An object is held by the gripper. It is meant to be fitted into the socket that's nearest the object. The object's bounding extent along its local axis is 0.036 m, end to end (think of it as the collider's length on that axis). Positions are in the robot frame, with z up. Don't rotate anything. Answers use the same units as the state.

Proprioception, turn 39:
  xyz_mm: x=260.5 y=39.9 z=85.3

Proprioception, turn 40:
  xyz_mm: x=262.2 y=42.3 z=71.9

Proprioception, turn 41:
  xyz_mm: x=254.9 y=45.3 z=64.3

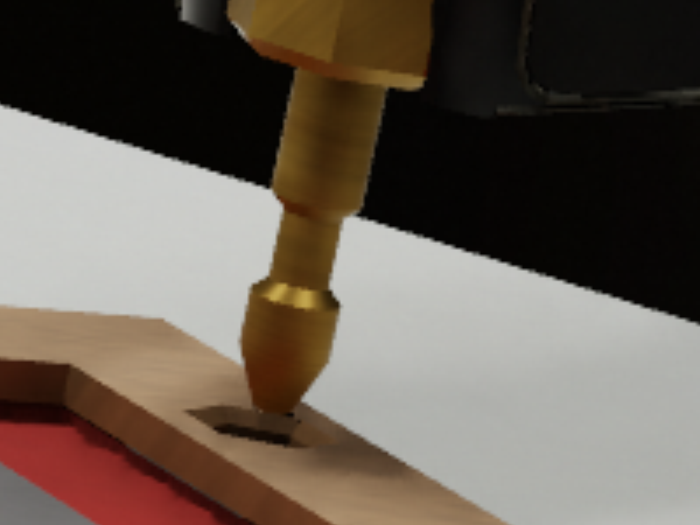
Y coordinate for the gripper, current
45.3 mm
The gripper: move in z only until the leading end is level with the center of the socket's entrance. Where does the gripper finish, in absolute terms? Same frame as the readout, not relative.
x=254.9 y=45.3 z=62.1
